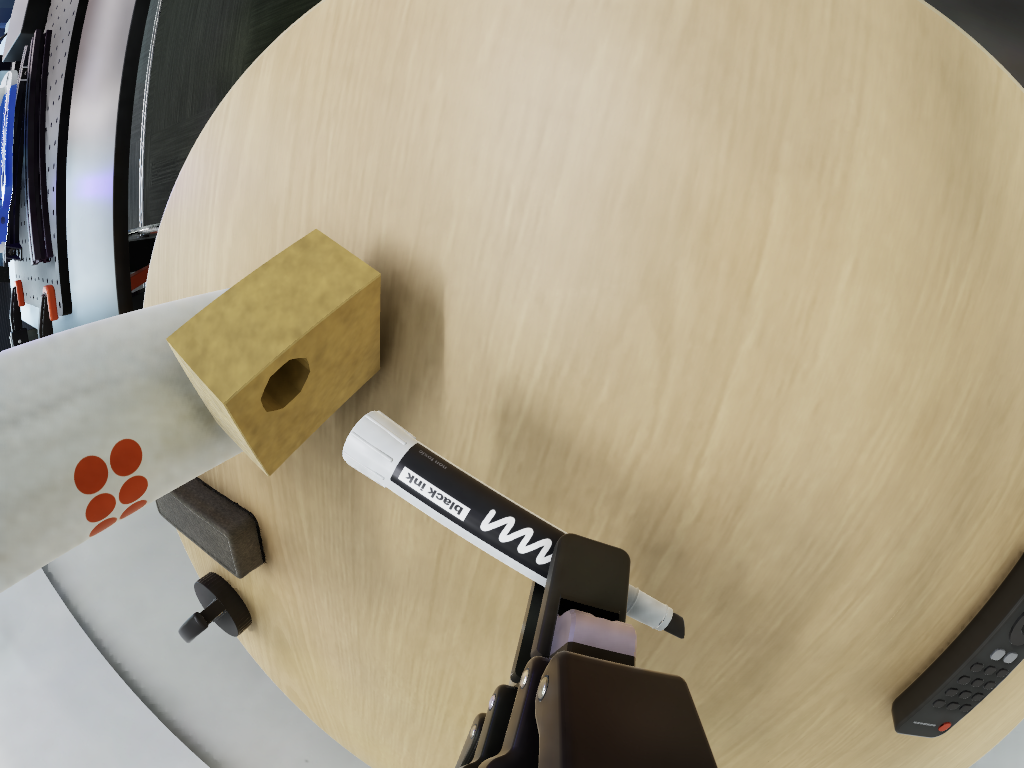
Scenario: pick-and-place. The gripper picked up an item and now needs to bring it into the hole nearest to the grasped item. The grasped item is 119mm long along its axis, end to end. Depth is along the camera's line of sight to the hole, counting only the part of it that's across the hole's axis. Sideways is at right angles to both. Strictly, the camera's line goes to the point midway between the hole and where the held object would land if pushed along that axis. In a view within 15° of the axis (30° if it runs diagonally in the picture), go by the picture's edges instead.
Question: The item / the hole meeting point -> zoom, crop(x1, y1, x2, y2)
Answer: crop(220, 300, 560, 640)
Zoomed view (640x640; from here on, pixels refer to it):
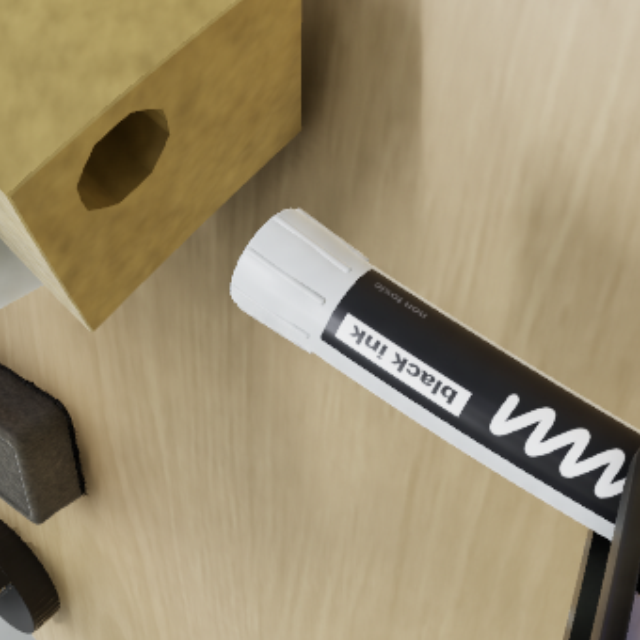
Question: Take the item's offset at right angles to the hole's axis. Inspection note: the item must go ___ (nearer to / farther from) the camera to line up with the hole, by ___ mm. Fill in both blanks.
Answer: Farther from, 5 mm
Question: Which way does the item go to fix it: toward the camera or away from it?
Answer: Away from the camera, 5 mm.
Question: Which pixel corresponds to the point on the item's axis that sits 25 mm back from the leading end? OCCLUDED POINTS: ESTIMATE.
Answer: [385, 336]
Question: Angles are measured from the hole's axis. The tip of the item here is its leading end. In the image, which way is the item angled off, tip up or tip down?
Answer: Tip down
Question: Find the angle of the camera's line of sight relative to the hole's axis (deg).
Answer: 61
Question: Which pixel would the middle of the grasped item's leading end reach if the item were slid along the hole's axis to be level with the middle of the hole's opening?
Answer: [127, 134]
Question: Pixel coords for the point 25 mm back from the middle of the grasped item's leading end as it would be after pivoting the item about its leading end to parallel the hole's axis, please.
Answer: [379, 347]
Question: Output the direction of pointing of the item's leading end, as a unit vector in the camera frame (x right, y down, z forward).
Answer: [-0.85, -0.50, 0.16]
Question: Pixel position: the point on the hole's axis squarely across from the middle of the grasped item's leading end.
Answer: [259, 278]
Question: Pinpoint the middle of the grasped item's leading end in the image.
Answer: [265, 255]
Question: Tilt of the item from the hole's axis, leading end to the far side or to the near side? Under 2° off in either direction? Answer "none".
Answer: far side
